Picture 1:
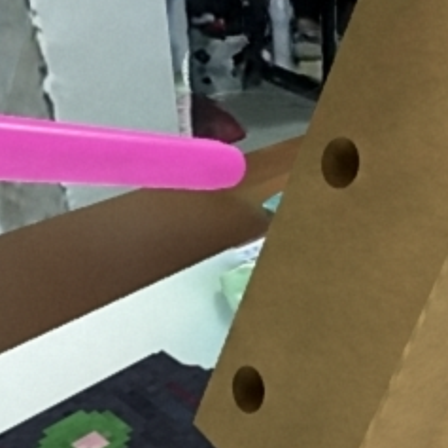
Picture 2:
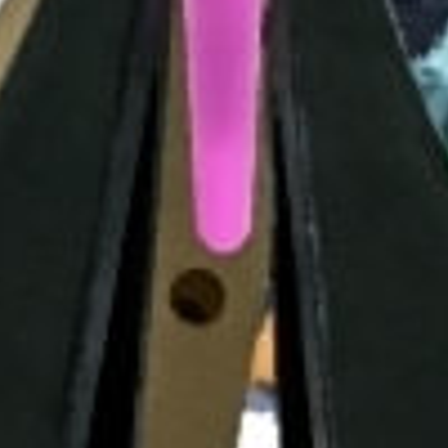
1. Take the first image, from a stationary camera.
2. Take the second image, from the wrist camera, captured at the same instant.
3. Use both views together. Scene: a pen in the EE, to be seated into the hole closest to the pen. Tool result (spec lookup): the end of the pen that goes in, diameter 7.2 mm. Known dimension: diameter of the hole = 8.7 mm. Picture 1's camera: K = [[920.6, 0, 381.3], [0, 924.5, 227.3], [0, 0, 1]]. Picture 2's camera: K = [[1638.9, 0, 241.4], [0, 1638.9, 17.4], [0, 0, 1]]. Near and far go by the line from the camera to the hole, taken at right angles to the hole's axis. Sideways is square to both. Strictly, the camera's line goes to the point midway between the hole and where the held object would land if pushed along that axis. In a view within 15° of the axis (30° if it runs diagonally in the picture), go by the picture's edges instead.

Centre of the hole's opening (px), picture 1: (340, 162)
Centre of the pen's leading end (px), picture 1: (229, 166)
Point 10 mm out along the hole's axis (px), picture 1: (298, 158)
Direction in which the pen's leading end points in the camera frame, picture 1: [0.49, -0.01, 0.87]
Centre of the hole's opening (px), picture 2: (197, 296)
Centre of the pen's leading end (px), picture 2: (223, 230)
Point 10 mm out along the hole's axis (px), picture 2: (208, 277)
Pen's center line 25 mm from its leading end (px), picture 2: (223, 171)
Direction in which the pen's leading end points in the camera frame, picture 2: [-0.01, 0.41, 0.91]
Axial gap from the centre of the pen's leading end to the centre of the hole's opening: 24.0 mm
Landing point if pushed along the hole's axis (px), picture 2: (195, 281)
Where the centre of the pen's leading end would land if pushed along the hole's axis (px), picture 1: (337, 176)
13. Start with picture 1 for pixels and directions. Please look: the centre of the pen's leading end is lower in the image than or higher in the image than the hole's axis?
Lower
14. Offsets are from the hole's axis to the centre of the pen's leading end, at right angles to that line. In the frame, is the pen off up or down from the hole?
down
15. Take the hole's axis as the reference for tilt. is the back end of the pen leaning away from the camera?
no
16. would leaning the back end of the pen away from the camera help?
yes
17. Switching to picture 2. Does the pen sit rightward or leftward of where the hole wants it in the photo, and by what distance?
Leftward, 1.4 mm
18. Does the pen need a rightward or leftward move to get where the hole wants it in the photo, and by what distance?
Rightward, 1.4 mm
